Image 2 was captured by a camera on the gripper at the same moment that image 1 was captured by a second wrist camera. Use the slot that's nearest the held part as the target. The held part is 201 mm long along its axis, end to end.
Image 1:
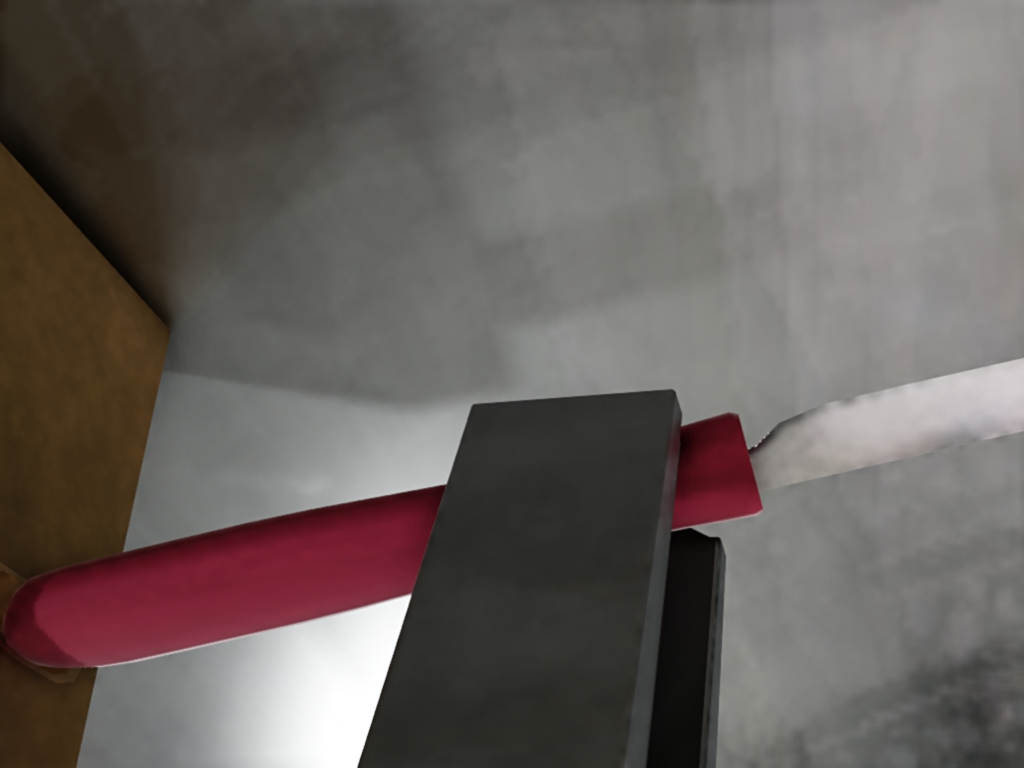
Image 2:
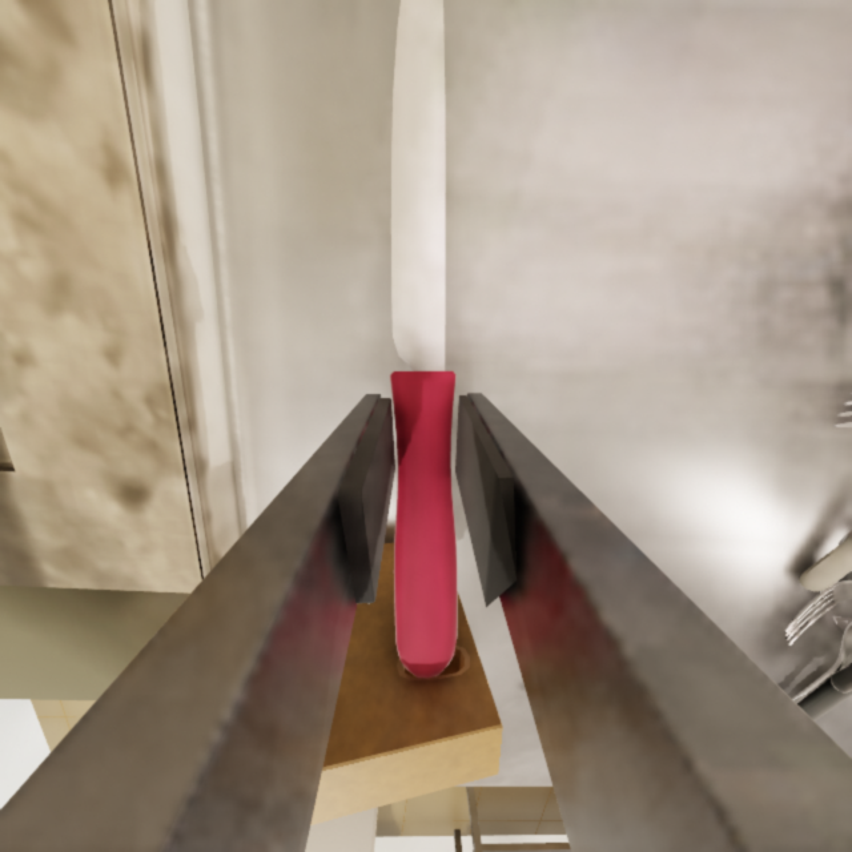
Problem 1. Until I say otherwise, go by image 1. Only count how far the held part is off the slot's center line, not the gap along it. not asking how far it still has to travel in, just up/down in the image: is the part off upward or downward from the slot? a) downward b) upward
a
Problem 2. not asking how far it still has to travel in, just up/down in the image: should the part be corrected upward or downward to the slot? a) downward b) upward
b
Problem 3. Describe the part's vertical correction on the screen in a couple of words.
Move it up
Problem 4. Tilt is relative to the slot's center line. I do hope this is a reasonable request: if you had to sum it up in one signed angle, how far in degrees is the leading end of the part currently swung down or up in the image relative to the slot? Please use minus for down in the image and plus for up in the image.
-3.3°
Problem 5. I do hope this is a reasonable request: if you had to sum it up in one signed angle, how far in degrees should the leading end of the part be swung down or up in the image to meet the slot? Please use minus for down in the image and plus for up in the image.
+3.3°
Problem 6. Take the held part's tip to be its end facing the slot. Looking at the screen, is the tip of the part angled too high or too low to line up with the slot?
Too low
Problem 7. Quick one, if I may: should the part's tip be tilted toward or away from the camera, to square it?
Away
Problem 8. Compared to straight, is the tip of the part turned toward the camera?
Yes
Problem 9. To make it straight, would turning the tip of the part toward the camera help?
No
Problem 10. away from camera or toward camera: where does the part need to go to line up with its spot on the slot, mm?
away from camera, 4.1 mm
